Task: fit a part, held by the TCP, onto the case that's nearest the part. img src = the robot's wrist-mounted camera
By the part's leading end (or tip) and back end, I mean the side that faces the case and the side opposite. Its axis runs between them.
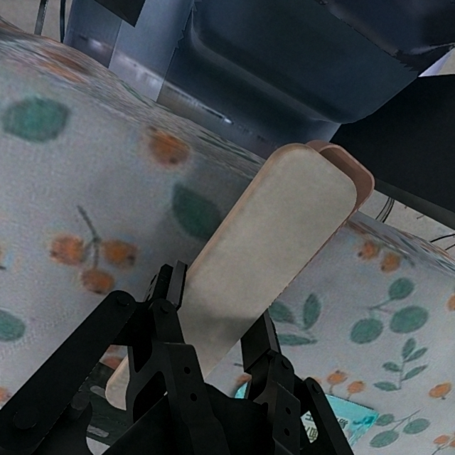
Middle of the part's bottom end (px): [215, 303]
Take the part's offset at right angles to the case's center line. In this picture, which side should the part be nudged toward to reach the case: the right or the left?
It should be nudged toward the right.
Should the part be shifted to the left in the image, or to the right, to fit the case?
It should be shifted to the right.
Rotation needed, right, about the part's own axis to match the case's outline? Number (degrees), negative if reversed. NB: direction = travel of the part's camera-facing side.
1
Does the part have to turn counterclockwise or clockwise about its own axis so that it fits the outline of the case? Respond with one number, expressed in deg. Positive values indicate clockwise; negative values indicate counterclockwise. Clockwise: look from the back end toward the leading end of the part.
1
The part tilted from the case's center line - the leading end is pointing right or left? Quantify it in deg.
0 degrees
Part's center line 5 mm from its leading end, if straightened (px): [215, 309]
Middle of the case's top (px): [249, 285]
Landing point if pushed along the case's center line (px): [213, 290]
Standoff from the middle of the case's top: 12.4 mm
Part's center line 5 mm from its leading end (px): [215, 309]
